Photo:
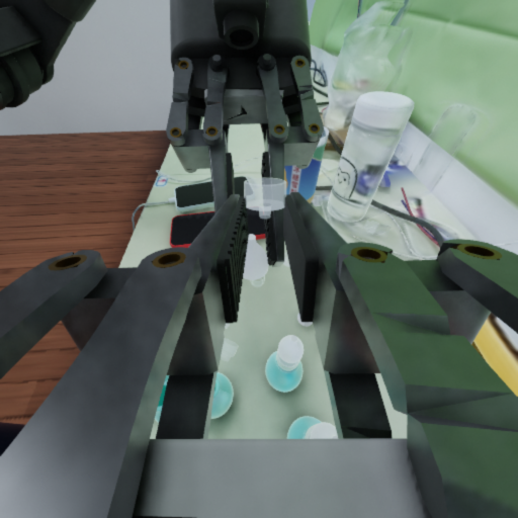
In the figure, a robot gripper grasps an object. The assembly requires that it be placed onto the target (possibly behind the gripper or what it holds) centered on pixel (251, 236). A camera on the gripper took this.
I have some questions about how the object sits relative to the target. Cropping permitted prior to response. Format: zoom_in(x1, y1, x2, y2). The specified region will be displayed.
zoom_in(200, 150, 310, 260)
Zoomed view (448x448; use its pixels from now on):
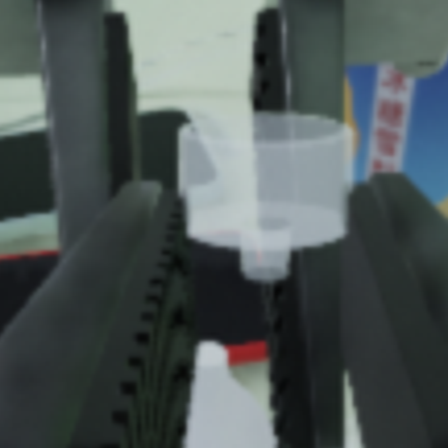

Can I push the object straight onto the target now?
Not yet. Tilt the object's top 21 degrees to the near side, pivoting on its lower end. Shift the object 7.0 mm left and 1.3 mm to the near side. Then slide it straight on.

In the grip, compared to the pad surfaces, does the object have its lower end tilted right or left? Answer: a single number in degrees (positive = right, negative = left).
-2
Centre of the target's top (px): (209, 354)
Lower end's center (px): (265, 274)
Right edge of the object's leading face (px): (287, 273)
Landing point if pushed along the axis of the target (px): (263, 346)
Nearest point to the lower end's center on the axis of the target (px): (206, 281)
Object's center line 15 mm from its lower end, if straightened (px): (268, 165)
